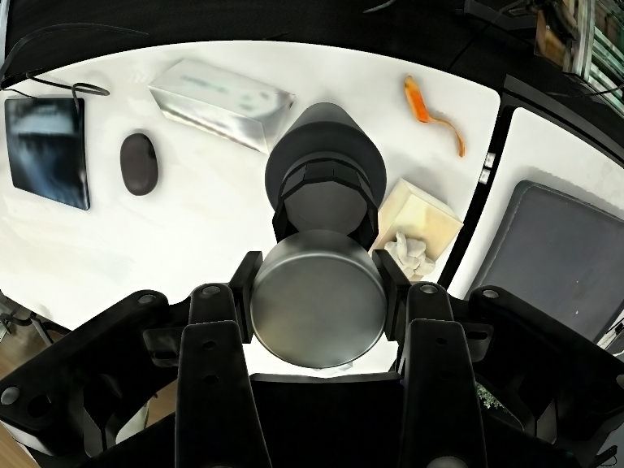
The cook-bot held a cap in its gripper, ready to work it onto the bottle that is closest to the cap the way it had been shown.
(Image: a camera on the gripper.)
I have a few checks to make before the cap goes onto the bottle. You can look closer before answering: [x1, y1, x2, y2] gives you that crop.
[150, 90, 460, 400]
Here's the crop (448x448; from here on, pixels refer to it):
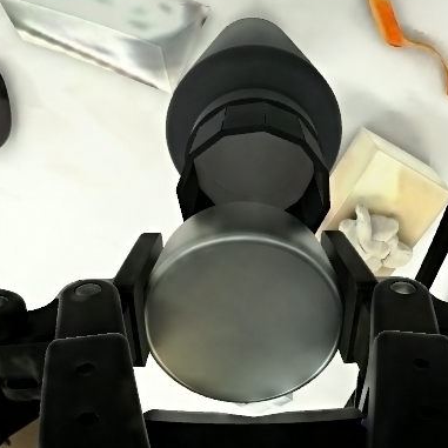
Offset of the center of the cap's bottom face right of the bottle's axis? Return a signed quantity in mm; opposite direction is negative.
-2.8
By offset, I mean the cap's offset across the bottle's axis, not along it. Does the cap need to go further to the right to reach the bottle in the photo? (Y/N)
Y
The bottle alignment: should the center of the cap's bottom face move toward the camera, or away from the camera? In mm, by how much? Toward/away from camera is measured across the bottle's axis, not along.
toward, 22.0 mm
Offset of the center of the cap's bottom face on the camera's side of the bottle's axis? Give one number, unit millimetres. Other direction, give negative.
-22.0
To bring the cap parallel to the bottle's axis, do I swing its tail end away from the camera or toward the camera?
away
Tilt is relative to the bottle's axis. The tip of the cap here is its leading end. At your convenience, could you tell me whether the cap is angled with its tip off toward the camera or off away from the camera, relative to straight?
Away
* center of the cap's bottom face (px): [242, 285]
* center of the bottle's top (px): [254, 199]
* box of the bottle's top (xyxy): [176, 125, 330, 261]
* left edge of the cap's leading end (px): [156, 283]
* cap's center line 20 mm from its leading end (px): [242, 322]
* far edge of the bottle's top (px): [252, 261]
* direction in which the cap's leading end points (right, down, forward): [0.03, -0.27, 0.96]
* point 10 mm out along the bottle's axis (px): [254, 217]
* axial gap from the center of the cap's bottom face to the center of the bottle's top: 11.2 mm
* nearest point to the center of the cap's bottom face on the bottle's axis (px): [254, 220]
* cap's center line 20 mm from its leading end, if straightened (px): [241, 337]
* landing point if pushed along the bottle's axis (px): [243, 261]
